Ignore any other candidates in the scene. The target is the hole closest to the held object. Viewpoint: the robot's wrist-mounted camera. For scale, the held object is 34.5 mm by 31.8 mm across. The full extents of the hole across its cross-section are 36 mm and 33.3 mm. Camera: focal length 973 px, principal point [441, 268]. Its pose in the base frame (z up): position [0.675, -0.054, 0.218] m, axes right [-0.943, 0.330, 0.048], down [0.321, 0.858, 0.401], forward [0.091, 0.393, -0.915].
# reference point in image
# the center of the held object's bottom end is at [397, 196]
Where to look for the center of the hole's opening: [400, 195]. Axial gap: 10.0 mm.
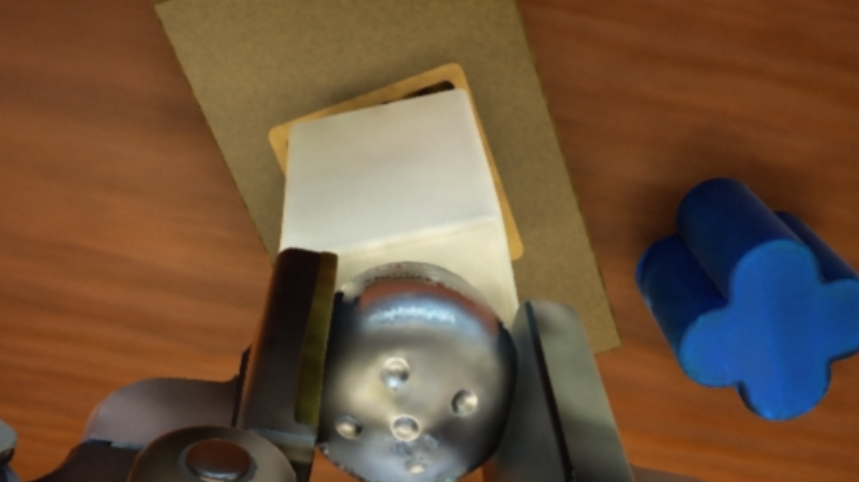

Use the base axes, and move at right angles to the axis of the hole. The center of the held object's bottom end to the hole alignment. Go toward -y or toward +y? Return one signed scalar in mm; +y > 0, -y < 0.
3
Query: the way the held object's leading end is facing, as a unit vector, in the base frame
[0.02, 0.02, -1.00]
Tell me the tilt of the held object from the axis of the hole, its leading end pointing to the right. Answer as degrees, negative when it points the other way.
-1
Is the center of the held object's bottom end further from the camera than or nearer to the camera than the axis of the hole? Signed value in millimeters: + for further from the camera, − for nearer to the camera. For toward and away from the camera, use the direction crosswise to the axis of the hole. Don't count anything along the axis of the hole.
-3
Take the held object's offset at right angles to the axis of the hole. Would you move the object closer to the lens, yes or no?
No
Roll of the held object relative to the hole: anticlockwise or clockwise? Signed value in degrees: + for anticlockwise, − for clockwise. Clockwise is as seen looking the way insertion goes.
-8
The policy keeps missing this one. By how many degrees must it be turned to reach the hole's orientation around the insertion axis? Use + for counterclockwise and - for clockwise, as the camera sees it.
8°
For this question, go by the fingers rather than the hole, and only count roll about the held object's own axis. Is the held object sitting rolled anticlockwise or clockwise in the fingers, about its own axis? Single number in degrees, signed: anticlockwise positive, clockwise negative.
25
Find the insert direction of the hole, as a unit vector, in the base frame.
[0.00, 0.00, -1.00]
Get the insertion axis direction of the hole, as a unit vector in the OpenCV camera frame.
[-0.05, -0.40, 0.91]
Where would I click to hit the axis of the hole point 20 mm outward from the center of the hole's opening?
[401, 233]
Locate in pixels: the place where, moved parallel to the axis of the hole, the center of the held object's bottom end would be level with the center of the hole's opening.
[397, 178]
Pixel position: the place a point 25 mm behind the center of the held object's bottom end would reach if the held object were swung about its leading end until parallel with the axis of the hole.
[398, 249]
